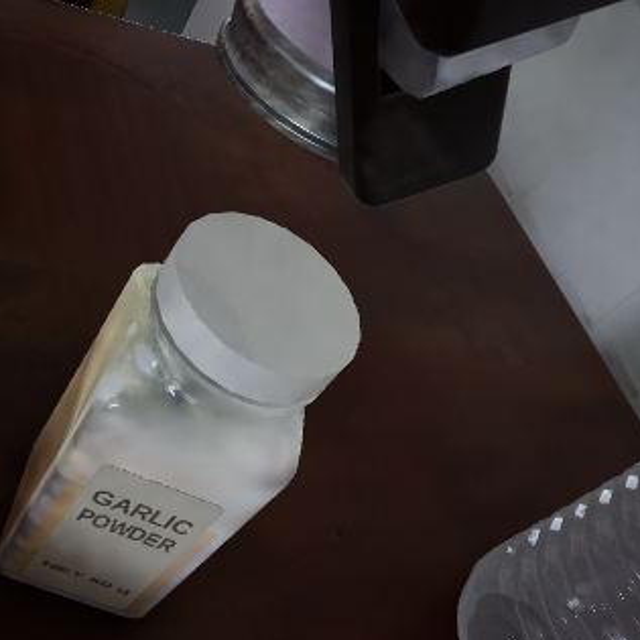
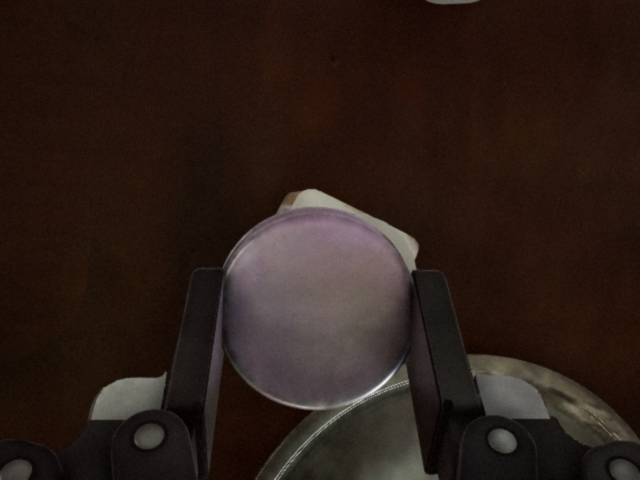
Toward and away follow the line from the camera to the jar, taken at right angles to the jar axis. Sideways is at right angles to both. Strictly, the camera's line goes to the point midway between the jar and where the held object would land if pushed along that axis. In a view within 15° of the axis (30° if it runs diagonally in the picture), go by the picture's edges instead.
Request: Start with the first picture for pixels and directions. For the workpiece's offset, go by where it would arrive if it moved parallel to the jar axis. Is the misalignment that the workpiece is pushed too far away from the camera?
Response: Yes
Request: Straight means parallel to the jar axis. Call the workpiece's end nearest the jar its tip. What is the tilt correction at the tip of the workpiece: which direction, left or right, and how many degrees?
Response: Left, 6°
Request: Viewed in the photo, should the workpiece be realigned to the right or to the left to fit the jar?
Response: Right
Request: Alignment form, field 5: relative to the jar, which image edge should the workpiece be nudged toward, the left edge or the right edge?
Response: Right edge
